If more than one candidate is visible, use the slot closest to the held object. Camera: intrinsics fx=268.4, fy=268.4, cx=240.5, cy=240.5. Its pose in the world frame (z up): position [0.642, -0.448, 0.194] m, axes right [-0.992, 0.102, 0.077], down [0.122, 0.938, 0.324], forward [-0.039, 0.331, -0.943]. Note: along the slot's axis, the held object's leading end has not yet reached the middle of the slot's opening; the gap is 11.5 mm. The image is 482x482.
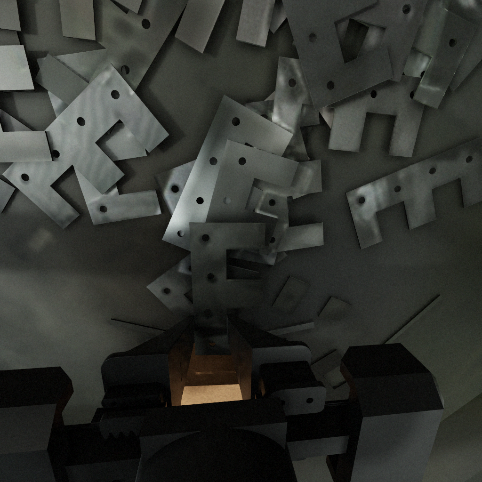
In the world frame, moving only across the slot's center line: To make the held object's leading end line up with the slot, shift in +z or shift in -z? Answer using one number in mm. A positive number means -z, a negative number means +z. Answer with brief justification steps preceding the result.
Move right ≈ 0.4 mm, along [-0.99, 0.13, 0.04]
Move away from the camera ≈ -5.5 mm, along [-0.04, 0.01, -1.00]
z: 0.4 × 0.04 + -5.5 × -1.0 = 5.5 mm
Answer: -5.5
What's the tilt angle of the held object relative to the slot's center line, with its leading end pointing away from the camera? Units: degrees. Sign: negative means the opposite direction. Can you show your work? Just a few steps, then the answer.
Leading end at [227, 354]
50 mm back along its center line: [227, 295]
If it were straight, that would be at [228, 296]
The difference has a component of 0.8 px away from the camera
At about 0.74 px/mm, that's 0.8 / 0.74 = 1.1 mm
Its rear end leans asin(1.1 / 50) = 1° that way, so its leading end points towards the camera
Answer: -1
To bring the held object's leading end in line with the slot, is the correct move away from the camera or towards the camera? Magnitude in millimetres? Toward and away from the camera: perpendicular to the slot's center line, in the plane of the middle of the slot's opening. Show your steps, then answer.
Leading end at [227, 354], slot at [228, 372]
Gap along the axis ≈ 11.5 mm
Pushed straight in, it lands at [227, 366]
Its miss has a component of 5.6 px away from the camera
Scale that way ≈ 1.02 px/mm
Offset = 5.6 / 1.02 = 5.5 mm
Answer: 5.5 mm towards
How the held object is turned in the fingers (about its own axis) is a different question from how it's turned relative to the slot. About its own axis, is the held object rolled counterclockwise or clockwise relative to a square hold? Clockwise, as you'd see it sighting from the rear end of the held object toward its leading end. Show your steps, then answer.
Across its leading end, its midline runs from [195, 354] to [260, 354]
Square in the fingers, that would run from [195, 356] to [259, 352]
So it's rolled about 6° clockwise
Answer: clockwise
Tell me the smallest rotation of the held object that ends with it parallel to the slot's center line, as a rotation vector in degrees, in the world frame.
[-1, 0, -1]
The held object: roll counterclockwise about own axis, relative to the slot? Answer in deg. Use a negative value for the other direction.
-3
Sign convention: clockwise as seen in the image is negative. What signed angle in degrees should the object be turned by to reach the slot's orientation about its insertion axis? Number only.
3
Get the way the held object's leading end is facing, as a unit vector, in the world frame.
[0.12, 0.99, 0.02]
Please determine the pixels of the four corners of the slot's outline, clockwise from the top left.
[195, 372], [260, 369], [261, 372], [194, 374]
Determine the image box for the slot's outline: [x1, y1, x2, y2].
[194, 369, 261, 374]
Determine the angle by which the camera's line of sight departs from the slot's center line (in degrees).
45
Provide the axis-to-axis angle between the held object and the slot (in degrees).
2
